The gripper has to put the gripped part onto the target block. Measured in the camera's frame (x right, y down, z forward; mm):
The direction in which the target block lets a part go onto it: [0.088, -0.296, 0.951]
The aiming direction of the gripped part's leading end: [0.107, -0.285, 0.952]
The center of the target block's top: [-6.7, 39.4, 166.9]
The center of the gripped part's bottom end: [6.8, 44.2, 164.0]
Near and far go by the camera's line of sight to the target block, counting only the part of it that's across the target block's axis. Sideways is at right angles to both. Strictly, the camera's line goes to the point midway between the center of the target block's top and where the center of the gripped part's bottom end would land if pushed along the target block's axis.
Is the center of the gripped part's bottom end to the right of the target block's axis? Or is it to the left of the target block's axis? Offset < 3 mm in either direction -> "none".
right
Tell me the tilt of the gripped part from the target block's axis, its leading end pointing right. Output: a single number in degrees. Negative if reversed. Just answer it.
1
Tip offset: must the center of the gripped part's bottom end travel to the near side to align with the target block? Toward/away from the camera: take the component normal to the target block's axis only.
yes
